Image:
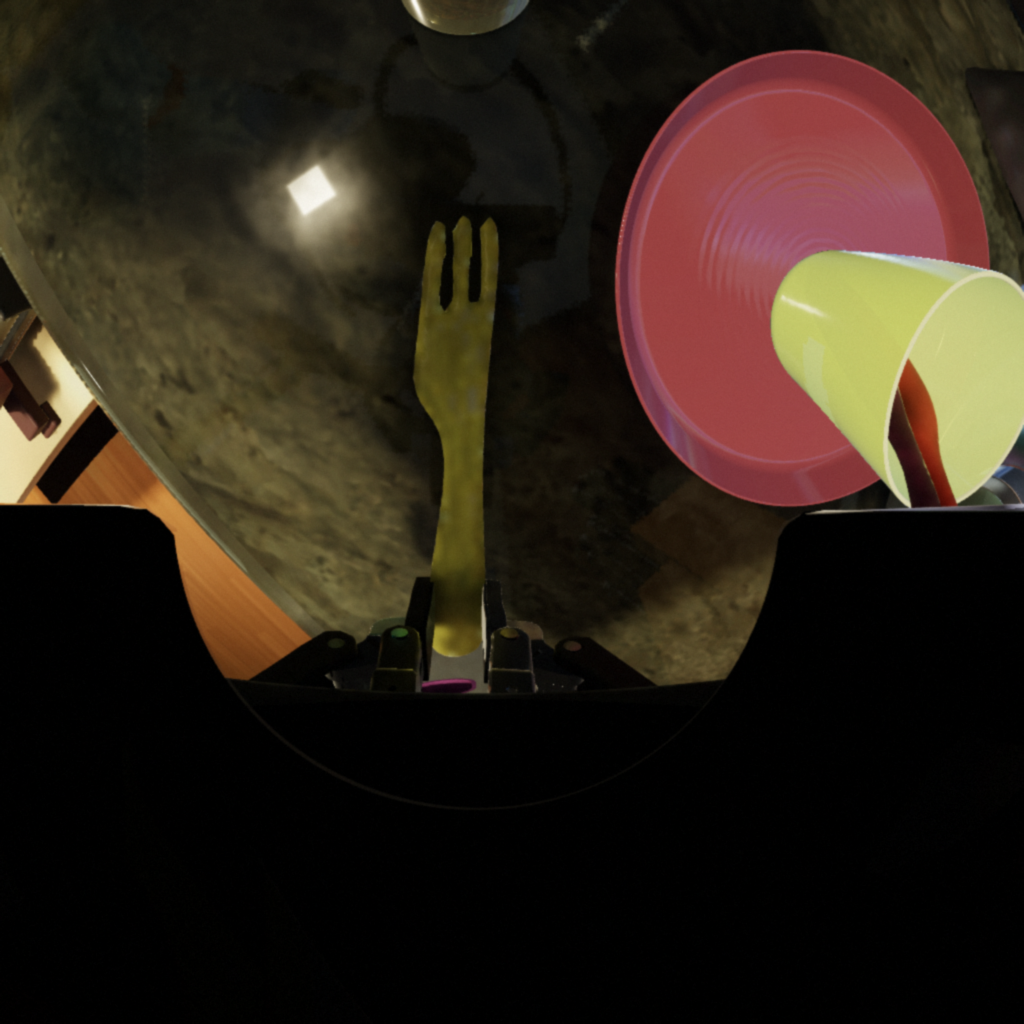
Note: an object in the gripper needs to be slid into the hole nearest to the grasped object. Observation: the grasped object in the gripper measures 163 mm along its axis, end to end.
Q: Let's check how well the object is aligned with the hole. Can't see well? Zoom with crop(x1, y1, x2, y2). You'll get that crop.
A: crop(290, 450, 580, 740)
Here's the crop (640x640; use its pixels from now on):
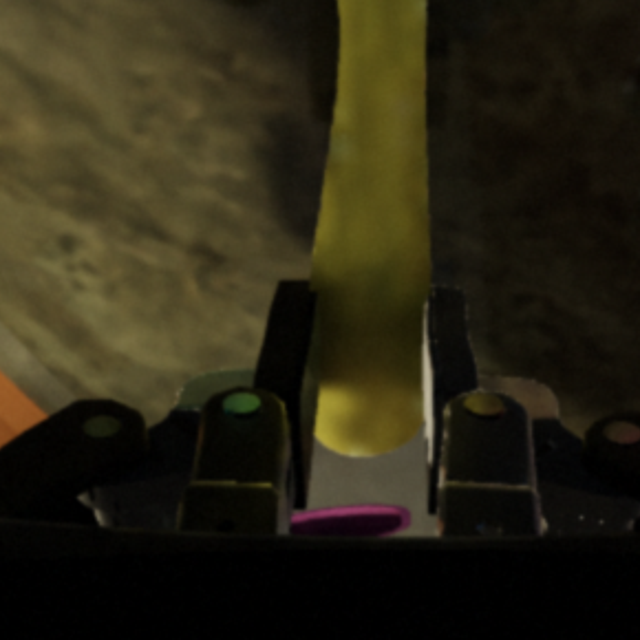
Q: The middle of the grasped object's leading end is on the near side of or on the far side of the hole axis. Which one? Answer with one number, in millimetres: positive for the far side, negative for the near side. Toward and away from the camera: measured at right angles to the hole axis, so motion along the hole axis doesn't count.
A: -6.4
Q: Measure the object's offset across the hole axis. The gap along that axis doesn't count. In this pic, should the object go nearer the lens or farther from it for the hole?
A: Farther
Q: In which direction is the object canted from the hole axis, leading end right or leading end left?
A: left
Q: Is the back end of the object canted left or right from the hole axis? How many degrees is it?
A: right, 7°
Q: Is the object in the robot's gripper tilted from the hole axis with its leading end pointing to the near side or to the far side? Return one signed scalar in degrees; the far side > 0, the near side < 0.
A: -4
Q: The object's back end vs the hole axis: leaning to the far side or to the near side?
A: far side
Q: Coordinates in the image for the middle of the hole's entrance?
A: [336, 525]
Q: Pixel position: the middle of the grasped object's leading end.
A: [366, 453]
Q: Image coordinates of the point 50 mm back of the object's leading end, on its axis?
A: [362, 236]
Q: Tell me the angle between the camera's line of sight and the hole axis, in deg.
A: 36°
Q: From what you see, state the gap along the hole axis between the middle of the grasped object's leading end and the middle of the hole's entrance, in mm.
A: 29.3 mm
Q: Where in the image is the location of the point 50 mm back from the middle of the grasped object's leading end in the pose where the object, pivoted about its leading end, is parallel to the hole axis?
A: [329, 254]
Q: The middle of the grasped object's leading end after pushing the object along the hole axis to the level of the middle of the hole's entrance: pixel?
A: [384, 540]
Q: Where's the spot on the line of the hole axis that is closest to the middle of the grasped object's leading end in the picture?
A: [315, 438]
